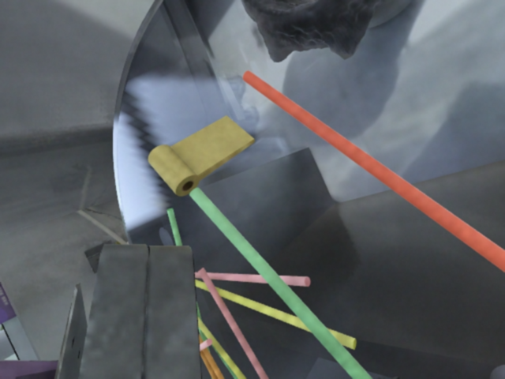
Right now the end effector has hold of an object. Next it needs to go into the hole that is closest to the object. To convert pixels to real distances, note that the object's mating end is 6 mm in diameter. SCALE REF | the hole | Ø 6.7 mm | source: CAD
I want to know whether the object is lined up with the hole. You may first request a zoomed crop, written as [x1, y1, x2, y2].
[160, 150, 260, 250]
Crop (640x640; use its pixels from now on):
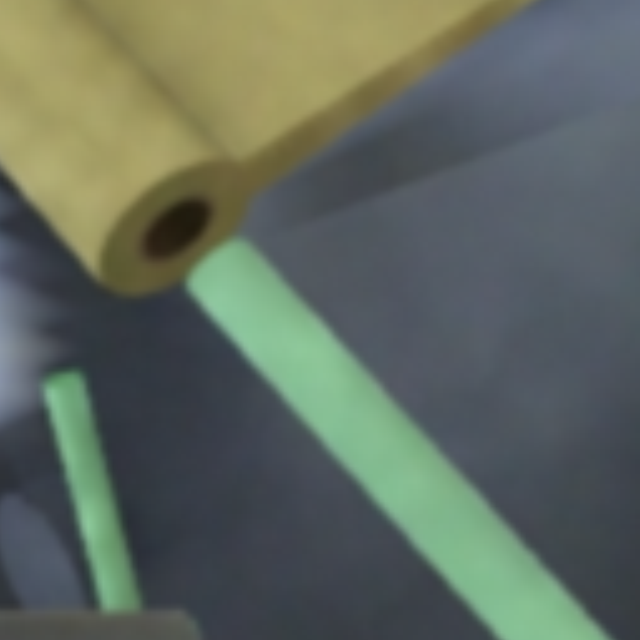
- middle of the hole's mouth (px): [177, 229]
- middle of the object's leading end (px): [217, 265]
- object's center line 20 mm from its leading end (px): [380, 446]
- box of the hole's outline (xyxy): [143, 199, 210, 258]
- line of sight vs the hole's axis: 59°
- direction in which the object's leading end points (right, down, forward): [-0.68, -0.70, 0.21]
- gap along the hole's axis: 8 mm
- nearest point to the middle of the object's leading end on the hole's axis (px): [234, 292]
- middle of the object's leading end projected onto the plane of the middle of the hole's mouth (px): [157, 199]
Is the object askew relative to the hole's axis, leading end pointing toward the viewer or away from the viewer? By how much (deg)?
toward, 8°
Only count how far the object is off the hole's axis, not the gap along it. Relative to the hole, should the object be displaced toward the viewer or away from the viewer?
Away from the viewer
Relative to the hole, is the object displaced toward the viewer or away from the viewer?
Toward the viewer
